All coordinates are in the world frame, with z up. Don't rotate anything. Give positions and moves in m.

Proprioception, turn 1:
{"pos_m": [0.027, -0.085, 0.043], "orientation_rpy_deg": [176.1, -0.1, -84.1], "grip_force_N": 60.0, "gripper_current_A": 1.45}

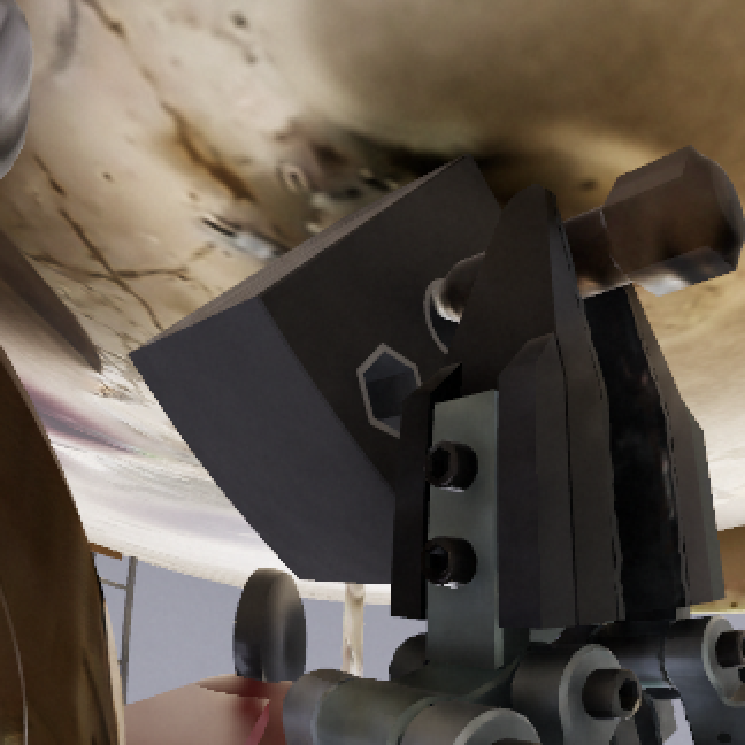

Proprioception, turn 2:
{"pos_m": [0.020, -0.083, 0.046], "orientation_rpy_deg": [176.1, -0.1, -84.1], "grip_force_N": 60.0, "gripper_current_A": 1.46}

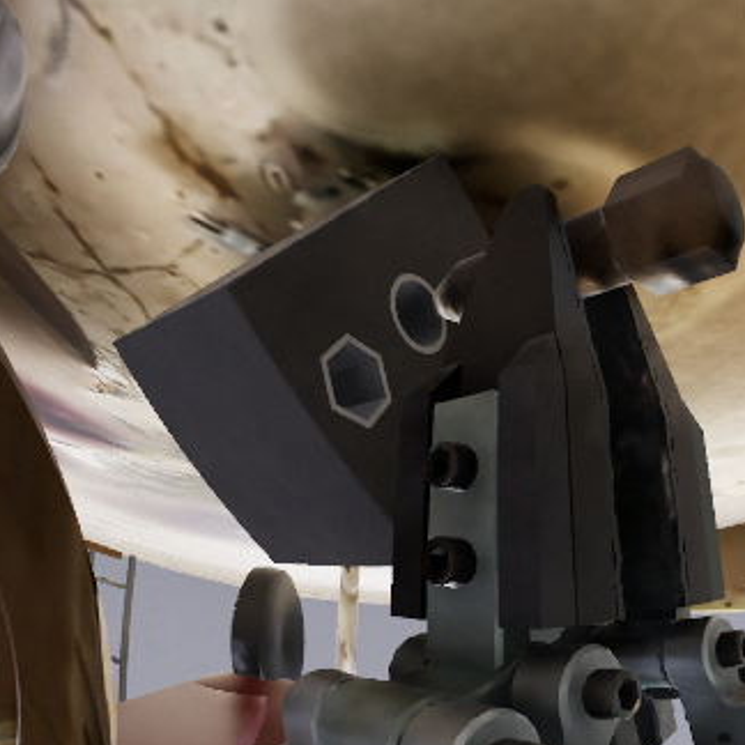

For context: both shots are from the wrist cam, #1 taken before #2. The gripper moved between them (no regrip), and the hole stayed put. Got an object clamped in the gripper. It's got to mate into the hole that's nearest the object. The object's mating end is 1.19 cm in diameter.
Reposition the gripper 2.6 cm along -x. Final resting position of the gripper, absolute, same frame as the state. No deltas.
[-0.006, -0.083, 0.046]
